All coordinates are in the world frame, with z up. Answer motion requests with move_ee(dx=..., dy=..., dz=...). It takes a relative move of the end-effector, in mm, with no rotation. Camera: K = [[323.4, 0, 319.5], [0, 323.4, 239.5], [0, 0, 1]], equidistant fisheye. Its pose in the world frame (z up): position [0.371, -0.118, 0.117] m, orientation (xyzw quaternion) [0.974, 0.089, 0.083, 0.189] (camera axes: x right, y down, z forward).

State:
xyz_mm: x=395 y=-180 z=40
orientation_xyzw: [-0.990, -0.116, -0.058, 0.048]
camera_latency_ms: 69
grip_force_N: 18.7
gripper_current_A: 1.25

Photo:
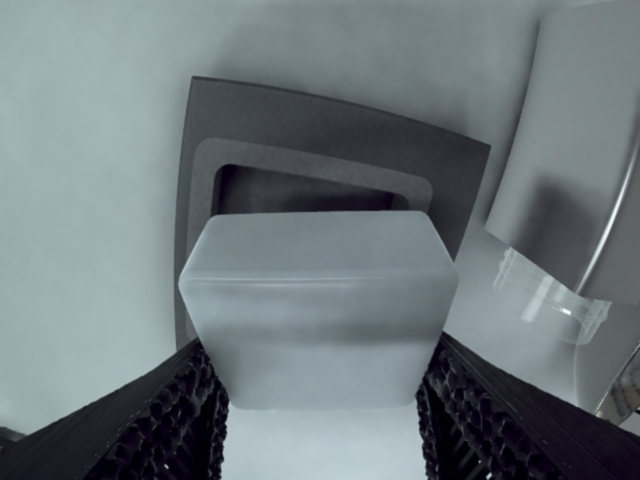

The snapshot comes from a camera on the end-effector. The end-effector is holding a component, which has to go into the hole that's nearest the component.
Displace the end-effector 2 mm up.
move_ee(dx=0, dy=0, dz=2)
